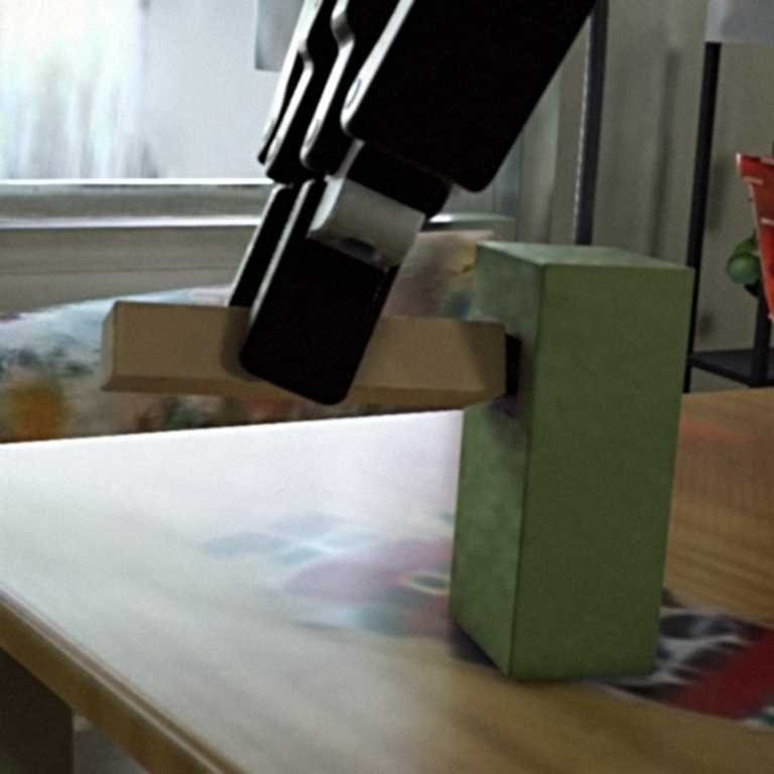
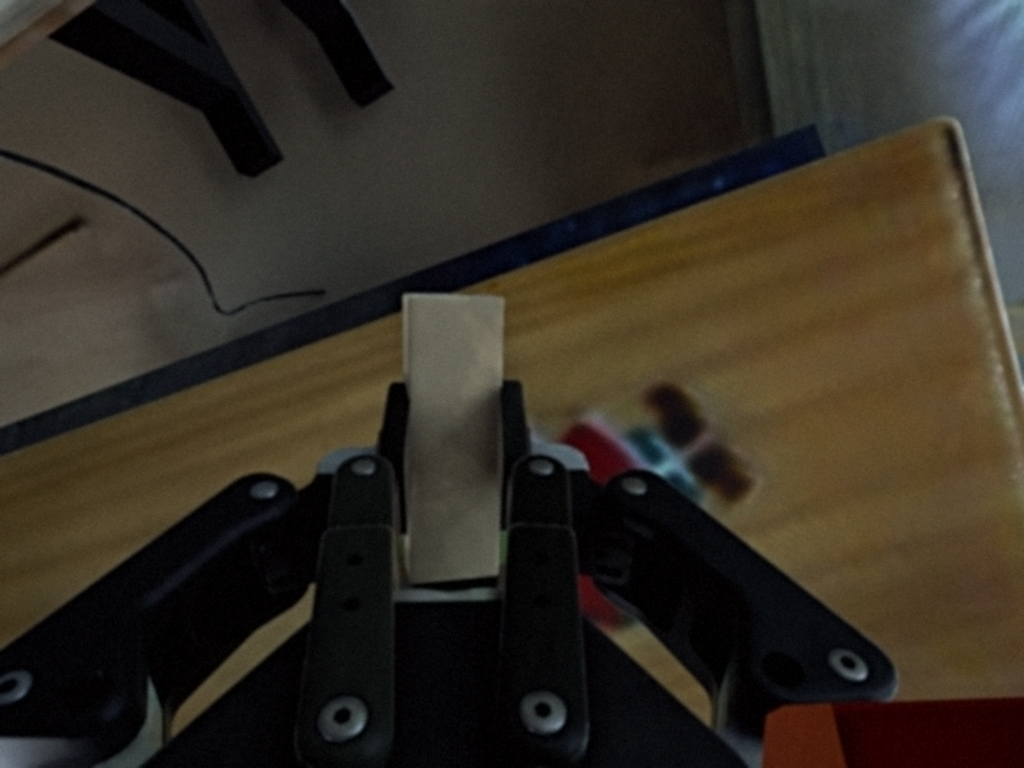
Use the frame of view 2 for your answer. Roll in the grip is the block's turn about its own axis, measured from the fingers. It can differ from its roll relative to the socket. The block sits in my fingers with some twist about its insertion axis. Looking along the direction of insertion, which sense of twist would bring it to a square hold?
Clockwise
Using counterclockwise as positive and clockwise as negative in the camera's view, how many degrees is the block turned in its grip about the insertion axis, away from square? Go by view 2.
+11°
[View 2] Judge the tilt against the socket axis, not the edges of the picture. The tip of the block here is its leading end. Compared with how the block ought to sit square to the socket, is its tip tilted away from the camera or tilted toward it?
Away from the camera
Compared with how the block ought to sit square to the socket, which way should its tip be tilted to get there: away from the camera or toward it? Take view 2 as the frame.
Toward it
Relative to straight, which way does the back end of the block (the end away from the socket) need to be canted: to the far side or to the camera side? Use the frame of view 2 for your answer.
Far side
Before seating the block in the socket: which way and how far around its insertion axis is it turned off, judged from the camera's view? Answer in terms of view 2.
counterclockwise 18°
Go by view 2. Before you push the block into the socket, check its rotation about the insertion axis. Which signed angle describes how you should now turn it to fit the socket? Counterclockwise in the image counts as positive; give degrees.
-18°
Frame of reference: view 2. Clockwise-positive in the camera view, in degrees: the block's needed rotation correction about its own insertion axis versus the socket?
18°
